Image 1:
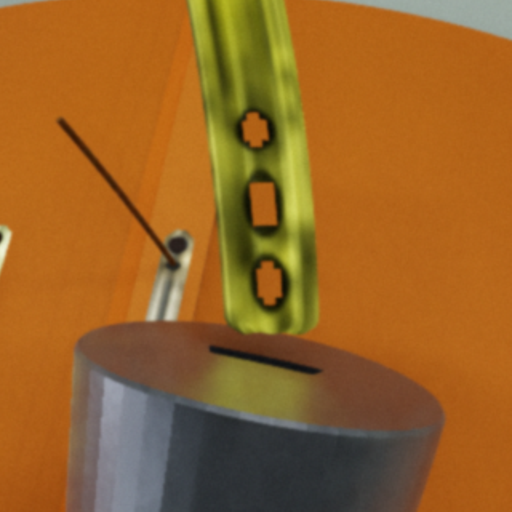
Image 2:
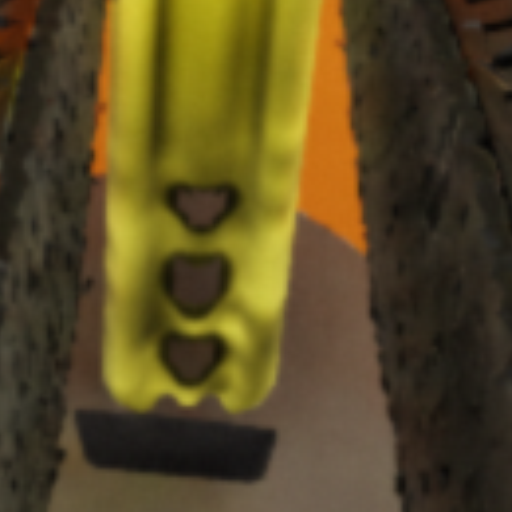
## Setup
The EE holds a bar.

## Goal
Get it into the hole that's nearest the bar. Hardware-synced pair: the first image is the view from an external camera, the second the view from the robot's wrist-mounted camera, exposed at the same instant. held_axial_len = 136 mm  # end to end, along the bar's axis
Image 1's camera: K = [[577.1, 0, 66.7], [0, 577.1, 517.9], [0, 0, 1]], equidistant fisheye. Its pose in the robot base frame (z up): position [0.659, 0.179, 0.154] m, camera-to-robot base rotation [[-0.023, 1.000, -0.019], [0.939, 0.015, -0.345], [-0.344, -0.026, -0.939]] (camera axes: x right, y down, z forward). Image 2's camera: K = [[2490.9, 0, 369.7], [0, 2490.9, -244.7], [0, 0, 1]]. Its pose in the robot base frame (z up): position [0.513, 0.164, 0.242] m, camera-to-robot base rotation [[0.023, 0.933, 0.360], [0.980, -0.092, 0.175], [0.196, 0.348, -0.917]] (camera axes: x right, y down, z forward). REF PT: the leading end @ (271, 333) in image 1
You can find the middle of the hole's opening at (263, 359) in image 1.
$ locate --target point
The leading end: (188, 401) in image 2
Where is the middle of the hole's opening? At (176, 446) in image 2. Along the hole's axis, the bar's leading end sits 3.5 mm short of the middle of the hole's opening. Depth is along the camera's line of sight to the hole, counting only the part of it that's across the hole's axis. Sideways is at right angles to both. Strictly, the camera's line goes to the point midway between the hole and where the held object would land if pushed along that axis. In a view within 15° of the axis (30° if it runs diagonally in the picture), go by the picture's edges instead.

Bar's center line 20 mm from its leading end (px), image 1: (261, 189)
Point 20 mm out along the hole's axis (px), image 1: (283, 214)
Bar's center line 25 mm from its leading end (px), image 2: (200, 232)
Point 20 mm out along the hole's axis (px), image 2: (235, 323)
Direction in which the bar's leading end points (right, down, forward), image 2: [-0.09, 0.67, 0.73]
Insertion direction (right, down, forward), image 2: [-0.27, 0.65, 0.71]
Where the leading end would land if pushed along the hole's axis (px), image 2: (178, 422)
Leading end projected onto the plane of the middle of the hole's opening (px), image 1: (267, 357)
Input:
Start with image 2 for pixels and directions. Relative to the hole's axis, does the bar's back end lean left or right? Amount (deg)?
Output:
10° left
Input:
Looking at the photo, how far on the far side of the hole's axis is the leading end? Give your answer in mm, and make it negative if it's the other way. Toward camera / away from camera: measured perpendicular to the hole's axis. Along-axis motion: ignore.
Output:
+2.0
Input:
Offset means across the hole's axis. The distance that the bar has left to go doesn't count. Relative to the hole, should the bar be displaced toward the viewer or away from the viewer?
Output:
Toward the viewer
